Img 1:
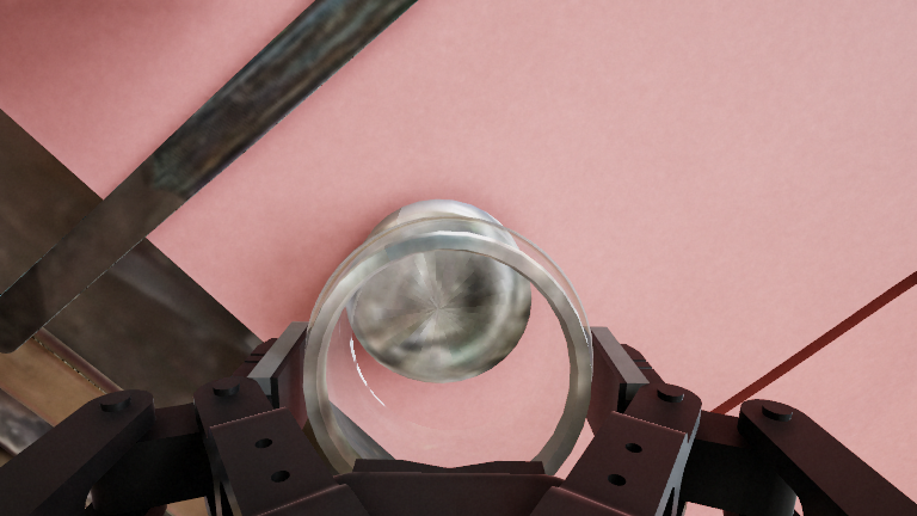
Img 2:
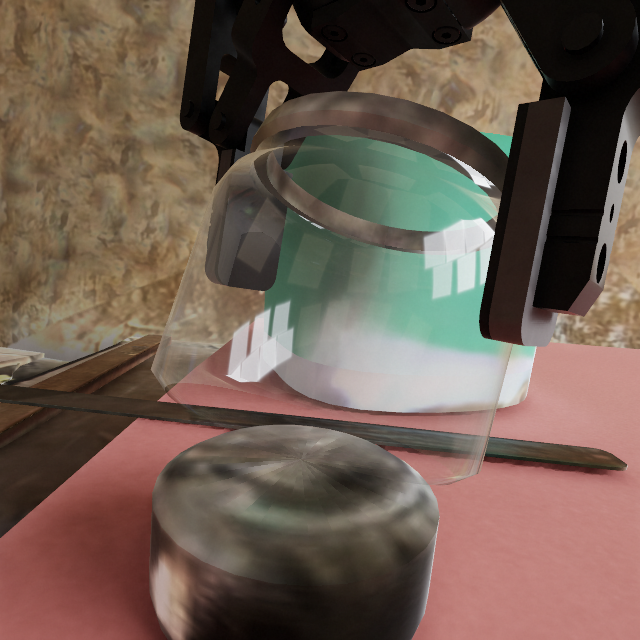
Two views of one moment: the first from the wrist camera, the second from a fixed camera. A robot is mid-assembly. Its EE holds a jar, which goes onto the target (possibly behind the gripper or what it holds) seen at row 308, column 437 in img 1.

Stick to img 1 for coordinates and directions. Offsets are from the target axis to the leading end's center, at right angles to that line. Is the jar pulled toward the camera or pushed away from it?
pushed
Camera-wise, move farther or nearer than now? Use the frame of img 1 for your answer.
Nearer
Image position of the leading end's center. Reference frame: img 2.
[310, 425]
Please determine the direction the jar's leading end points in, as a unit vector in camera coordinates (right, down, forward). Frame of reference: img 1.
[0.00, -0.02, 1.00]
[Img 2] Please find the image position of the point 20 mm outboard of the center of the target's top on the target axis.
[308, 384]
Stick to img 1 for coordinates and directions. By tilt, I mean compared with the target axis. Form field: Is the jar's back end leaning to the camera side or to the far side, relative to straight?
The back end leans 18° to the camera side.
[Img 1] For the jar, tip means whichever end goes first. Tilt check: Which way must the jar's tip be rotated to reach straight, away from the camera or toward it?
The tip must be rotated 18° toward the camera.
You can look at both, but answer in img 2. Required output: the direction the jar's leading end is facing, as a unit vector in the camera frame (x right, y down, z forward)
[-0.29, 0.95, -0.10]
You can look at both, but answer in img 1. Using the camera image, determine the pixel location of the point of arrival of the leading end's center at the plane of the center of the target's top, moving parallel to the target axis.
[451, 317]
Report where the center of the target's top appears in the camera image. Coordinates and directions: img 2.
[300, 460]
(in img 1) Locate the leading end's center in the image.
[450, 332]
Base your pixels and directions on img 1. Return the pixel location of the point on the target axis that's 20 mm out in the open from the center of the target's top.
[434, 333]
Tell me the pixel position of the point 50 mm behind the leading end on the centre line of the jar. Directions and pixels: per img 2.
[369, 229]
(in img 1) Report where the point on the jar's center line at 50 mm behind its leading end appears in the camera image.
[448, 366]
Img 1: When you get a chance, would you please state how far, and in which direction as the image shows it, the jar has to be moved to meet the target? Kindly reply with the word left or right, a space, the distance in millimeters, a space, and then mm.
left 5.5 mm
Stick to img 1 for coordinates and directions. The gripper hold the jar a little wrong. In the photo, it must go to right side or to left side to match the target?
Left side
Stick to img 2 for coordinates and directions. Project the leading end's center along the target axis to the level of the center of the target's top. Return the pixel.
[305, 472]
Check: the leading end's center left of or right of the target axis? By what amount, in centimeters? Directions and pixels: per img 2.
Right, 0.15 cm
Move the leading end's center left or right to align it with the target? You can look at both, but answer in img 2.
Left
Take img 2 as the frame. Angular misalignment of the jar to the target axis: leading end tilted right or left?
Left
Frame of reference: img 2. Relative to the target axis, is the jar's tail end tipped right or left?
Right
